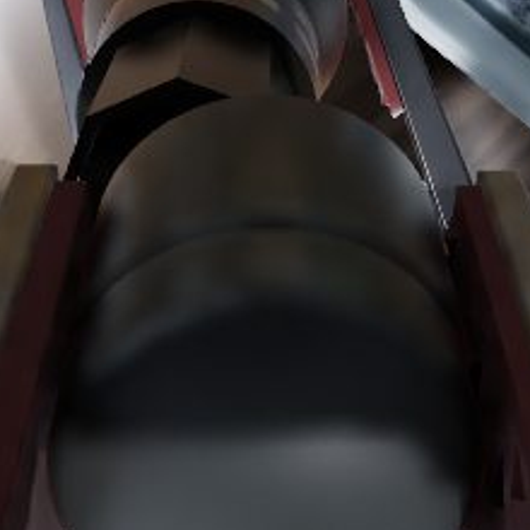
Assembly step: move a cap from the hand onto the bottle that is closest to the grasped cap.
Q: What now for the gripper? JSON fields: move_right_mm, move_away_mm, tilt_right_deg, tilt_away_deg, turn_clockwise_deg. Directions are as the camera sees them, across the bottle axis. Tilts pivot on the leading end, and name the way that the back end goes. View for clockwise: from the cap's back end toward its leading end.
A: {"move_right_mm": -8.4, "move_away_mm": 1.1, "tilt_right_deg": -1, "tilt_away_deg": -8, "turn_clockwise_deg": 0}
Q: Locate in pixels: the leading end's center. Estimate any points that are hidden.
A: [266, 250]
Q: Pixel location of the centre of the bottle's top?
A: [182, 200]
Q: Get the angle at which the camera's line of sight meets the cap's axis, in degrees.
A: 34°
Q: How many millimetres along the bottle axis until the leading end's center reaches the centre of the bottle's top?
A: 11.7 mm
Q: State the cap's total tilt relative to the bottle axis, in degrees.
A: 8°
